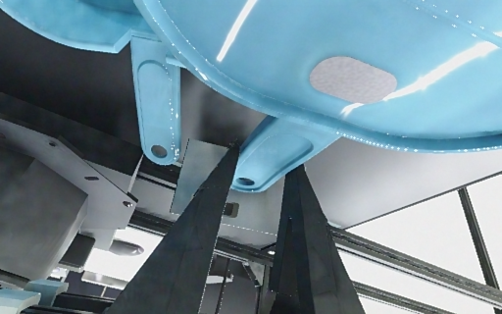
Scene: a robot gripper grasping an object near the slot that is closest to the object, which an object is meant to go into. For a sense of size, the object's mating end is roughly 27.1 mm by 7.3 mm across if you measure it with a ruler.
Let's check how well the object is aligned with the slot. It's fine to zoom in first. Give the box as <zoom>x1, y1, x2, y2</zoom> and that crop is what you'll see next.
<zoom>150, 70, 330, 250</zoom>
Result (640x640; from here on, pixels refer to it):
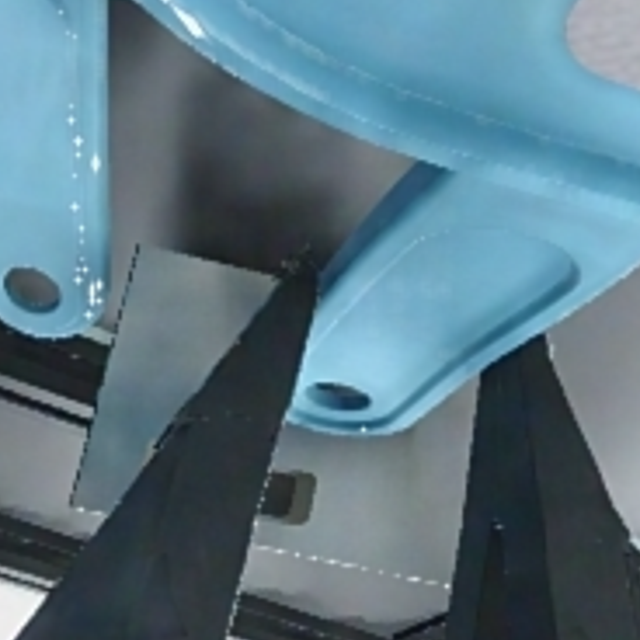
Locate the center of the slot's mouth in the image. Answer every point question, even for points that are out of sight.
x=228, y=484
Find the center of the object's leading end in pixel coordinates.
x=311, y=412
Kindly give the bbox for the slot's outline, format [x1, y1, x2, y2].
[135, 436, 319, 530]
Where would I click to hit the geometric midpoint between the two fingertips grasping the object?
x=419, y=291
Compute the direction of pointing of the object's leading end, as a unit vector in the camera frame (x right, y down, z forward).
[-0.35, 0.37, 0.86]
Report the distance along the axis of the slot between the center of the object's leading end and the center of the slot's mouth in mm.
Hard to tell when looking along the axis: probably 0 to 18 mm. A look from the side would help.
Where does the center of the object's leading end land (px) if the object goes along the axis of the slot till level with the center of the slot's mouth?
x=310, y=412
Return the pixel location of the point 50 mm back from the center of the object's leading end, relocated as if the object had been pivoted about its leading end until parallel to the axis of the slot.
x=355, y=384
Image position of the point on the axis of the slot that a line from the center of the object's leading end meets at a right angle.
x=228, y=484
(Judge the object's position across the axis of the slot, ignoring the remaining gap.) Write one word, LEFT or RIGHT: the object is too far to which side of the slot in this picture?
RIGHT
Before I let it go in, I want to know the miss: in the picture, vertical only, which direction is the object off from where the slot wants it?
Up
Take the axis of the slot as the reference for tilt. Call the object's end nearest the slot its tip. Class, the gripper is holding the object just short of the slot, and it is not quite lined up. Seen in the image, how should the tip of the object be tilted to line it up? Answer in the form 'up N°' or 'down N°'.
up 12°
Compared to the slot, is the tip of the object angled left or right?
Left.
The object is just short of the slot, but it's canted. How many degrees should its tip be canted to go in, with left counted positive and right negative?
-12°
